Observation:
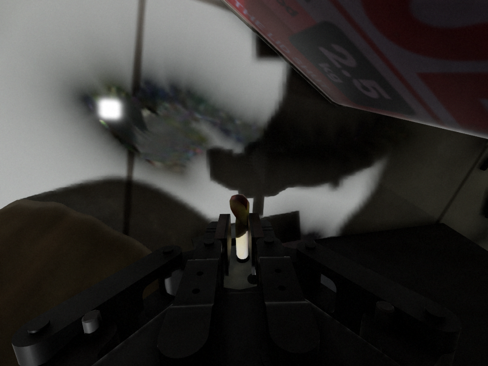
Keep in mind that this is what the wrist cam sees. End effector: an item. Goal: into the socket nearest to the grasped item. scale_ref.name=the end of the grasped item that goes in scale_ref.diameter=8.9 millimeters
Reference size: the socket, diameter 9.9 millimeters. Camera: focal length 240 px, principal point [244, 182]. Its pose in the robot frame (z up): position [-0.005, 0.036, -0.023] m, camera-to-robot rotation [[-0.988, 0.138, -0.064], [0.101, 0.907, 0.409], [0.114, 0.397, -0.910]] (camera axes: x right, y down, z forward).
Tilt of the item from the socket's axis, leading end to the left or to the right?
left
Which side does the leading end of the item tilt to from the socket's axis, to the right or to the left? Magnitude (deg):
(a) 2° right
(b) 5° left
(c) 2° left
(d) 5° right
b
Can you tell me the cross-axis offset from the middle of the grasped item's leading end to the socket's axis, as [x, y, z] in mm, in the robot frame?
[0.0, 0.0, 0.6]
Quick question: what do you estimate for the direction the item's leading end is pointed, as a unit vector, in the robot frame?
[0.06, 0.98, -0.20]
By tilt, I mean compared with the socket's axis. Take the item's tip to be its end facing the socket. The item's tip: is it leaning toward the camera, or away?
away
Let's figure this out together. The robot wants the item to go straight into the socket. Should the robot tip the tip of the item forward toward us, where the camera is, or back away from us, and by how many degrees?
Forward toward us, 12 degrees.
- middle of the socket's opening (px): [243, 258]
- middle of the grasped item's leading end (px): [242, 255]
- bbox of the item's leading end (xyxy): [236, 250, 248, 260]
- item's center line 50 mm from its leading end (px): [241, 203]
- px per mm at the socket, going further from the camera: 0.9
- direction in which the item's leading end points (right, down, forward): [0.02, 0.82, 0.58]
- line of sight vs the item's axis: 38°
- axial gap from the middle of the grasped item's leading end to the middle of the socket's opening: 2.4 mm
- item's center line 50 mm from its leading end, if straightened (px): [232, 195]
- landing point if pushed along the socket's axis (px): [243, 257]
